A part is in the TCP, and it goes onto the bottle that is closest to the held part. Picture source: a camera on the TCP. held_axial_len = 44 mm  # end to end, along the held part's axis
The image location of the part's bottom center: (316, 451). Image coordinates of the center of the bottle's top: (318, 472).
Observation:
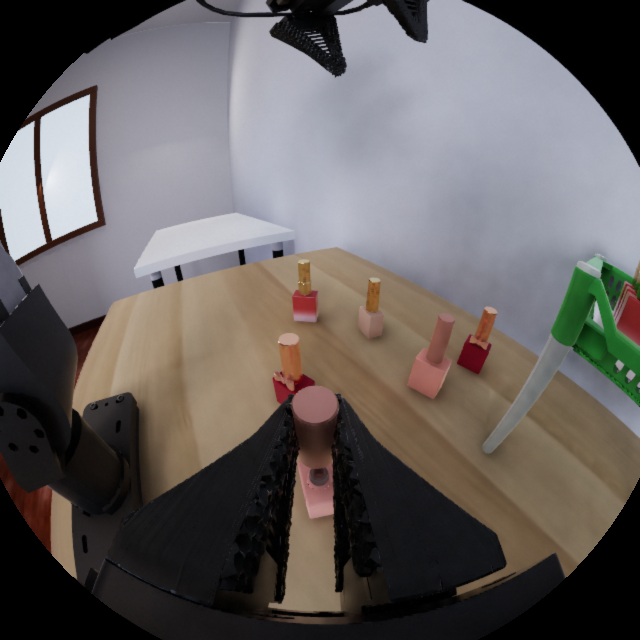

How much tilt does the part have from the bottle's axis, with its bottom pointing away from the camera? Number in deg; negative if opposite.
6

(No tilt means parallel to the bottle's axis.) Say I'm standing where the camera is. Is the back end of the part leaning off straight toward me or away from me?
Toward
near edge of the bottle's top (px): (319, 480)
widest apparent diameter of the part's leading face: 37 px
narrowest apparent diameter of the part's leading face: 33 px
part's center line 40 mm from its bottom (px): (315, 409)
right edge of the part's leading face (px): (334, 450)
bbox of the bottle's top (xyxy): [309, 464, 328, 480]
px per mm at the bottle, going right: 1.8
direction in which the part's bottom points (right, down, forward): [0.00, 0.78, 0.62]
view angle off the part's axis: 21°
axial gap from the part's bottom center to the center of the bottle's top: 27.6 mm
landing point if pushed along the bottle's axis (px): (317, 473)
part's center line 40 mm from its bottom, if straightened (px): (313, 399)
